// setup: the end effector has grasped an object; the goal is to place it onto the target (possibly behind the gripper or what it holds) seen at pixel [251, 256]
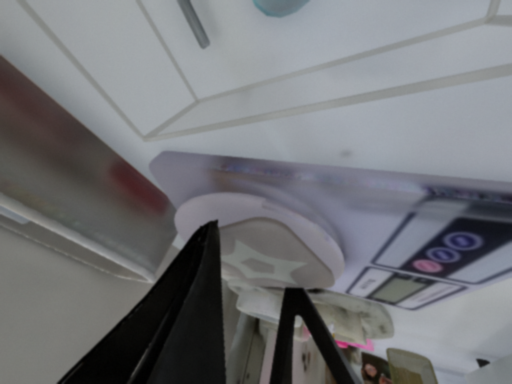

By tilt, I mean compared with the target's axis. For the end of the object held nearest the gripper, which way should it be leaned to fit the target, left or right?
left
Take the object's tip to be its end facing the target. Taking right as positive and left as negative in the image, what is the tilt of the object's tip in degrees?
-3°
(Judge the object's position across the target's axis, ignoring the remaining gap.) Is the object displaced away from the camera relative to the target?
No
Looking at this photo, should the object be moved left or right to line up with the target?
It should be moved left.
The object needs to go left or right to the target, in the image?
Left
